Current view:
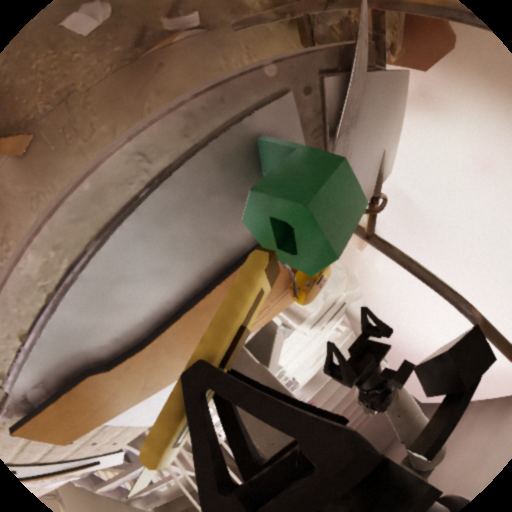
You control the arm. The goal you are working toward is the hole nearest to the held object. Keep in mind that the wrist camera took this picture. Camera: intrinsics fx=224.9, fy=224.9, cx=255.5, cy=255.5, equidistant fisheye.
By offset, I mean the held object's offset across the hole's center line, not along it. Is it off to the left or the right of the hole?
right
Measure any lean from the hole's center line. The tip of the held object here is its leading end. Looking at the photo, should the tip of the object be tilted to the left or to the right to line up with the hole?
To the right.
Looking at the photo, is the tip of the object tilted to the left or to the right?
To the left.
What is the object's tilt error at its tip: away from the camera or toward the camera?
The tip is off by 5° away from the camera.
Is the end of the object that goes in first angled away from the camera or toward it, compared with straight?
away
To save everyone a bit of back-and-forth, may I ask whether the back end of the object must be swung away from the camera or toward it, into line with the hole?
Away
